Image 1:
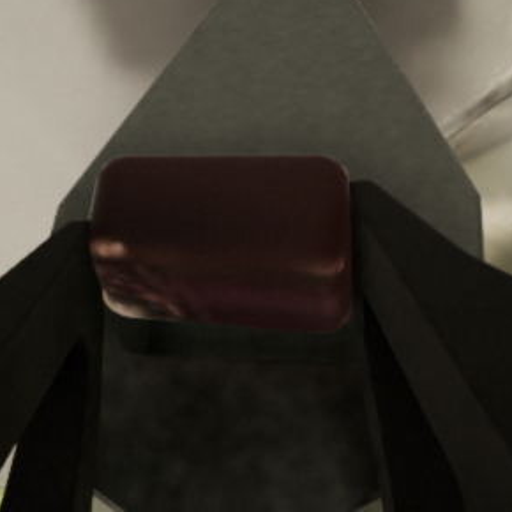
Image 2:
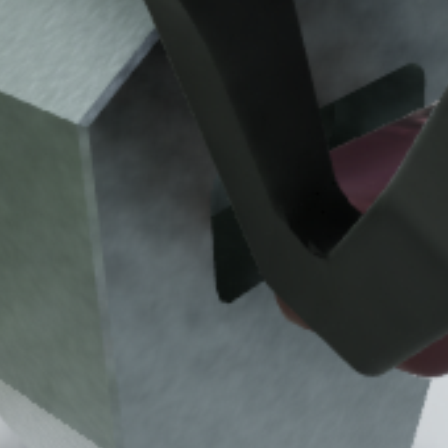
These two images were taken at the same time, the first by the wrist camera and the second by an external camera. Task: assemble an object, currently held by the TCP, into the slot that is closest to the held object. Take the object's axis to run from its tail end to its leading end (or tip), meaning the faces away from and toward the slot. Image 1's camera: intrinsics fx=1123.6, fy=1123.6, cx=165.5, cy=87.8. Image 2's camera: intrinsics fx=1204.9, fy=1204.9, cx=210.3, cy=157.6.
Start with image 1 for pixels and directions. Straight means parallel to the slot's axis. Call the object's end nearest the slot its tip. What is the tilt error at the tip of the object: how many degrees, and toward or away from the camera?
10.0° away from the camera
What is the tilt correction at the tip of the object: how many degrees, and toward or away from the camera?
10.0° toward the camera
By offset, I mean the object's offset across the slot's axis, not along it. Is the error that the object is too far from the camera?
Yes
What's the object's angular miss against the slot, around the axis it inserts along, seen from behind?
2.4 degrees clockwise
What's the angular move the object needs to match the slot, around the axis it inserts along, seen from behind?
2.4 degrees counterclockwise
